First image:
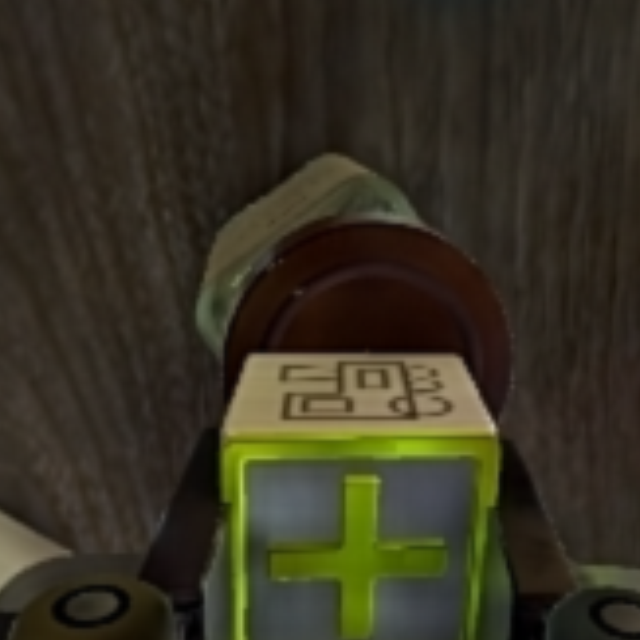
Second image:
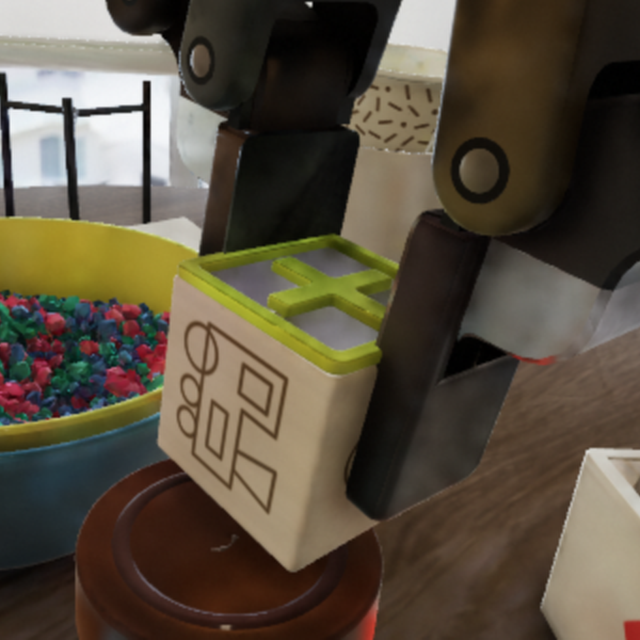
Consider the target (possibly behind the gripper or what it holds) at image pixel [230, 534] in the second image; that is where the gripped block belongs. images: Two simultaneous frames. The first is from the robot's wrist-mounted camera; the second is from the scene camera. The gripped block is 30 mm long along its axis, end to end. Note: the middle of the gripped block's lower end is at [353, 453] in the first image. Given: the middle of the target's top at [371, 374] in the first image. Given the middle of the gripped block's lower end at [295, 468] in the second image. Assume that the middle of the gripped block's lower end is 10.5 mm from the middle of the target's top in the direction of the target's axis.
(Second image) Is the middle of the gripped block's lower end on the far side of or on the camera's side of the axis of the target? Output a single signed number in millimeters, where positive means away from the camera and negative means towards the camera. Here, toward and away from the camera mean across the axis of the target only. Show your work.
The second image: leading end at [295, 468], target at [230, 534]
The first image: leading end at [353, 453], target at [371, 374]
Let g be the gap along the axis, d the offset away from the second image's camera, and s the offset to the right in the second image
s ≈ 8.4 mm
In the second image it looks 9.8 mm out along the axis: 0.76 g + 0.65 d - 0.03 s = 9.8
In the first image it looks 9.0 mm out along the axis: 0.32 g + 0.88 d + 0.34 s = 9.0
Solving: g = 10.5 mm, d = 3.2 mm
Answer: 3.2
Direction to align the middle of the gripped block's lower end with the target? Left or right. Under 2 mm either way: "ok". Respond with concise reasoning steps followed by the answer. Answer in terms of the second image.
Leading end at [295, 468], target at [230, 534]
Gap along the axis ≈ 10.5 mm
Pushed straight on, it lands at [288, 526]
Its miss has a component of 57.0 px right
Scale that way ≈ 6.76 px/mm
Offset = 57.0 / 6.76 = 8.4 mm
Answer: Left
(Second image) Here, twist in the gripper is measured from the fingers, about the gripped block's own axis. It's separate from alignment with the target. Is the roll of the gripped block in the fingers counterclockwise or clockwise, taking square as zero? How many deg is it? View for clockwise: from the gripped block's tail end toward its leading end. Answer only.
2° counterclockwise
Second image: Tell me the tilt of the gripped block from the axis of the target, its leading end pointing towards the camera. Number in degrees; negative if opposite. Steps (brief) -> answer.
Leading end at [295, 468]
30 mm back along its center line: [334, 283]
If it were straight, that would be at [316, 275]
The difference has a component of 5.4 px towards the camera
At about 2.88 px/mm, that's 5.4 / 2.88 = 1.9 mm
Its tail end leans asin(1.9 / 30) = 4° that way, so its leading end points away from the camera
Answer: -4
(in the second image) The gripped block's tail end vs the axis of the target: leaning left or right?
Right
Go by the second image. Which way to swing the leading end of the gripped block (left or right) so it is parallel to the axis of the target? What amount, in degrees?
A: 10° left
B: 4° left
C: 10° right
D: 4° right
D
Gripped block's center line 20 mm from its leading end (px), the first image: [355, 520]
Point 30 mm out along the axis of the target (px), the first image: [405, 451]
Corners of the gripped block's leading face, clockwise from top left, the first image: [246, 350], [462, 353], [451, 547], [250, 547]
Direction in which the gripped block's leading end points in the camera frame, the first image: [-0.04, -0.31, 0.95]
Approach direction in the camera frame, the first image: [-0.14, -0.30, 0.94]
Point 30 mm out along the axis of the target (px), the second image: [243, 353]
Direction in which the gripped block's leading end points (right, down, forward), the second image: [-0.12, 0.88, 0.46]
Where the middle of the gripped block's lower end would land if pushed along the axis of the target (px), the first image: [345, 426]
